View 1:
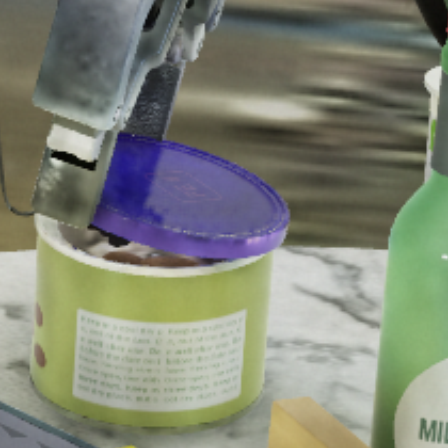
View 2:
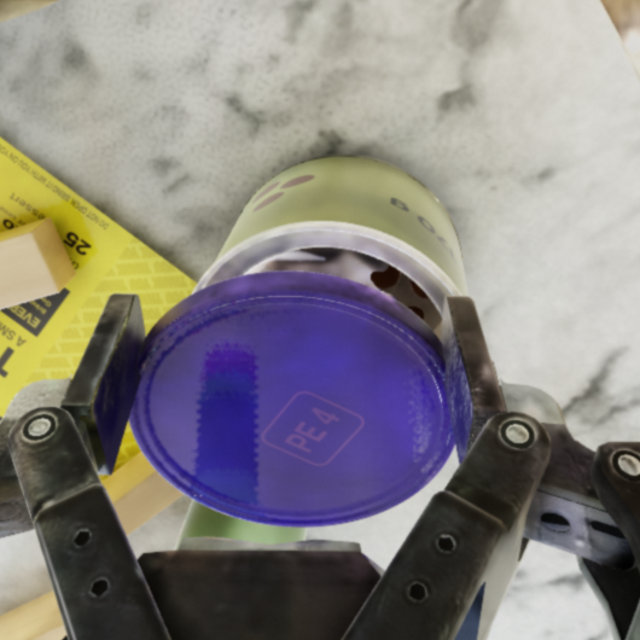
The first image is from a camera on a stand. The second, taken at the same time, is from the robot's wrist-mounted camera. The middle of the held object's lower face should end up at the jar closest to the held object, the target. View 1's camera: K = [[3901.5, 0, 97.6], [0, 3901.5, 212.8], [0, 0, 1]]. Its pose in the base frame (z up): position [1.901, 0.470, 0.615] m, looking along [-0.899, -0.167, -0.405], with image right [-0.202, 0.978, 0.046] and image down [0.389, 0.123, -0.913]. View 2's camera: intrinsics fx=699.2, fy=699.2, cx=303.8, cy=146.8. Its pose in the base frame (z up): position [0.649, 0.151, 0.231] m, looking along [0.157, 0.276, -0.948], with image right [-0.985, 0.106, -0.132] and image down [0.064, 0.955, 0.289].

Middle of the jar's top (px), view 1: x=157, y=217
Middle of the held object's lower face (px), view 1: x=164, y=203
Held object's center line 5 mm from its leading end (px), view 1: x=167, y=190
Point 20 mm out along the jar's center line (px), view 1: x=160, y=164
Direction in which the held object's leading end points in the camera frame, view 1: [-0.25, 0.90, 0.36]
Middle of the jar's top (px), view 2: x=326, y=368
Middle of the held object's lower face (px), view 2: x=294, y=400
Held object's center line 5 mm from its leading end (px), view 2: x=293, y=415
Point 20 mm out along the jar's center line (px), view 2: x=317, y=415
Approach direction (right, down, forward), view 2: [0.13, -0.29, 0.95]
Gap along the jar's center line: 9 mm
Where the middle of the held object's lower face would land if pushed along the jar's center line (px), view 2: x=298, y=379
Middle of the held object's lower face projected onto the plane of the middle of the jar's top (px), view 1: x=162, y=227
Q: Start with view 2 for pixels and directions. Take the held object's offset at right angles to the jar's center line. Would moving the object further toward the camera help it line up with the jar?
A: Yes
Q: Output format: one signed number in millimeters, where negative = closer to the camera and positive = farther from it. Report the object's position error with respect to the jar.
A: 5
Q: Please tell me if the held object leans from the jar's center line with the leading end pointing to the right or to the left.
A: Left
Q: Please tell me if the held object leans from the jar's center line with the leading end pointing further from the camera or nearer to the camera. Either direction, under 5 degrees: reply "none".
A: Nearer
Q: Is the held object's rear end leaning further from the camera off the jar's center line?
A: Yes
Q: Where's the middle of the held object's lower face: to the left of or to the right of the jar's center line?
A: Left
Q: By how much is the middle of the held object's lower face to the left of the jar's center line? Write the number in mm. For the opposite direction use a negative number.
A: 7
